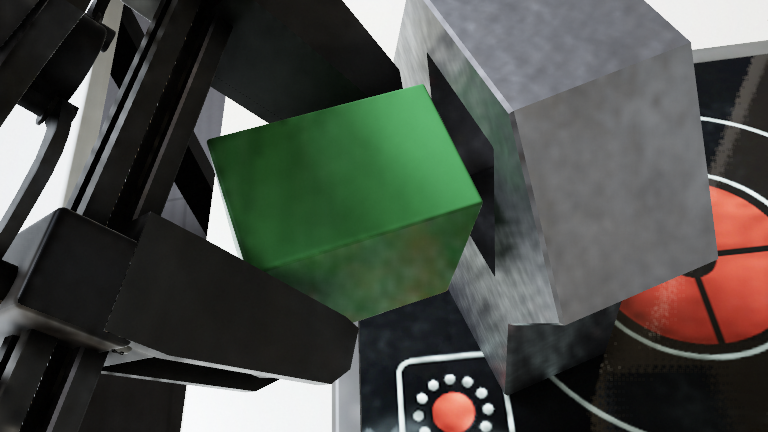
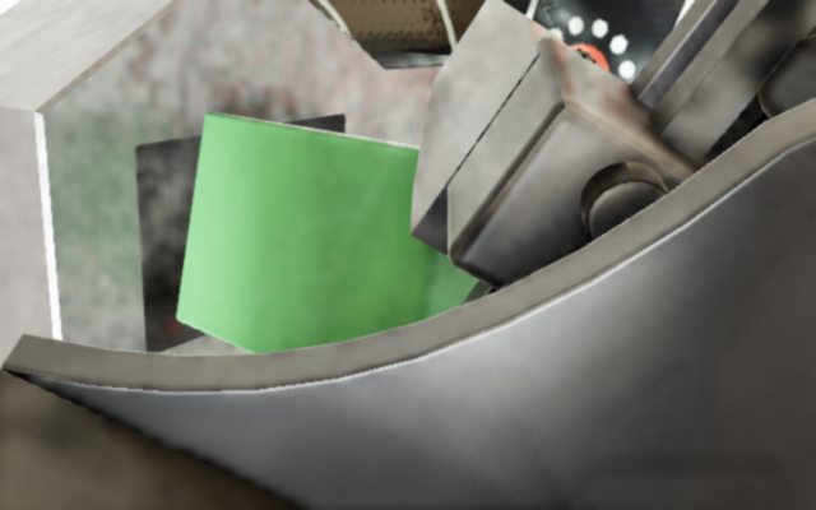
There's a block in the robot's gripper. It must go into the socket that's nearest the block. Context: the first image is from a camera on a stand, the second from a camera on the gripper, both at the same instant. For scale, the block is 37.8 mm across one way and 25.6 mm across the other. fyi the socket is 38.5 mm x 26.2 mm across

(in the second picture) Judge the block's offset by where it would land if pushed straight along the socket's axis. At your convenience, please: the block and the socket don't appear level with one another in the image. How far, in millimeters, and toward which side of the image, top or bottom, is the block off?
Toward the top, 2 mm
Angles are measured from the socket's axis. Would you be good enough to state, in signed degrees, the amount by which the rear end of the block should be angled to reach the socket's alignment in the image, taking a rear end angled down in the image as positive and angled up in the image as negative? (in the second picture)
-2°
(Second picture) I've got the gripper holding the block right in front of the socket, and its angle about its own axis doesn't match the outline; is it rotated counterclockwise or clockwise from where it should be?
It's rotated 12° clockwise from where it should be.
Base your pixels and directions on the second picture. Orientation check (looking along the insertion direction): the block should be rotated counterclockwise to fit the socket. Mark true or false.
True
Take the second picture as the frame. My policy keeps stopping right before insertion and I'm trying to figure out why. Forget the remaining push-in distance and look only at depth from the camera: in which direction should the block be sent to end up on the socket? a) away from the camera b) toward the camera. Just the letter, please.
b
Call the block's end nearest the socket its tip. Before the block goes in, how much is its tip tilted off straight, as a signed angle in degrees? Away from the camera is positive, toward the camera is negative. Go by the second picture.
+8°
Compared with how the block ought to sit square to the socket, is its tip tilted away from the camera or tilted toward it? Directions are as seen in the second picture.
Away from the camera
